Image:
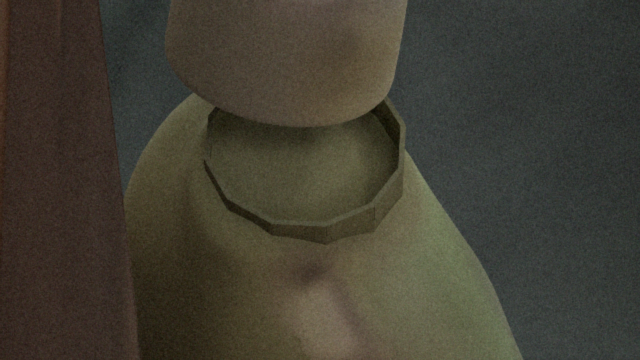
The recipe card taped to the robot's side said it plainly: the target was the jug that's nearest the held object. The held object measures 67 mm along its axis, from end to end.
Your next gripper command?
Swing the held object's tail end 10 degrees left and 20 degrees towards the camera, pivoting on its bottom. Move the held object 6.4 mm right and 14.3 mm towards the camera. Then push it straight on.
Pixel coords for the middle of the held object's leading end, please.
[278, 61]
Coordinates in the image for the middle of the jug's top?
[305, 141]
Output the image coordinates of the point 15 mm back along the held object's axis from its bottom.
[288, 10]
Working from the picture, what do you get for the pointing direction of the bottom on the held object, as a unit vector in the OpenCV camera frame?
[-0.16, 0.80, 0.58]
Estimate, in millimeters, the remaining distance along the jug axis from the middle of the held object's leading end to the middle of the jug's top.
14.5 mm
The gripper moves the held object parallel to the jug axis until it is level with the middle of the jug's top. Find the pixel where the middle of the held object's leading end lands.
[279, 95]
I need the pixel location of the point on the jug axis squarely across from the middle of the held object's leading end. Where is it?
[305, 107]
